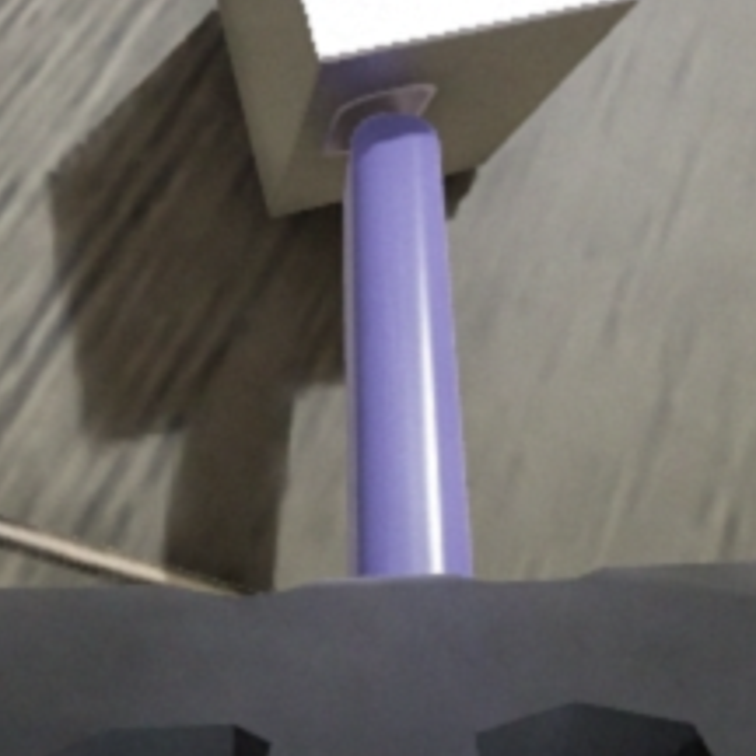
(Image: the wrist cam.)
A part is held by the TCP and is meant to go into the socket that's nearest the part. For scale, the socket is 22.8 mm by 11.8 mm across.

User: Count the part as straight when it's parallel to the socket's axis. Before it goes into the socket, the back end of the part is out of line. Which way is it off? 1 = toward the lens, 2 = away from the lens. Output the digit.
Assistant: 1
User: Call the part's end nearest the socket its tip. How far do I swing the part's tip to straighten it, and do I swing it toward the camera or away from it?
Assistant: 18°, toward the camera
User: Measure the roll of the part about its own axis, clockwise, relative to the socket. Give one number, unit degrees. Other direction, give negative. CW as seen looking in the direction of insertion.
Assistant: -2
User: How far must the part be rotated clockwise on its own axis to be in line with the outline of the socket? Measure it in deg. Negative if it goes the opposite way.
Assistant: +2
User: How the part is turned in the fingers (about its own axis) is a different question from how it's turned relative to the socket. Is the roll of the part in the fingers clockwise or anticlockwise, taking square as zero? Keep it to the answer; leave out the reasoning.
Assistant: Clockwise
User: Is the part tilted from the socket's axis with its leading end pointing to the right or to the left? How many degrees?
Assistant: Right, 12°
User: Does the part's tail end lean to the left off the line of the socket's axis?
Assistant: Yes
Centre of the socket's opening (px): [375, 122]
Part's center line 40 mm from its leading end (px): [402, 470]
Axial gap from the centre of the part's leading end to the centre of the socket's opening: 3.9 mm
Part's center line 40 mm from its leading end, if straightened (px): [481, 465]
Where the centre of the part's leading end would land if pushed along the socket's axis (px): [380, 119]
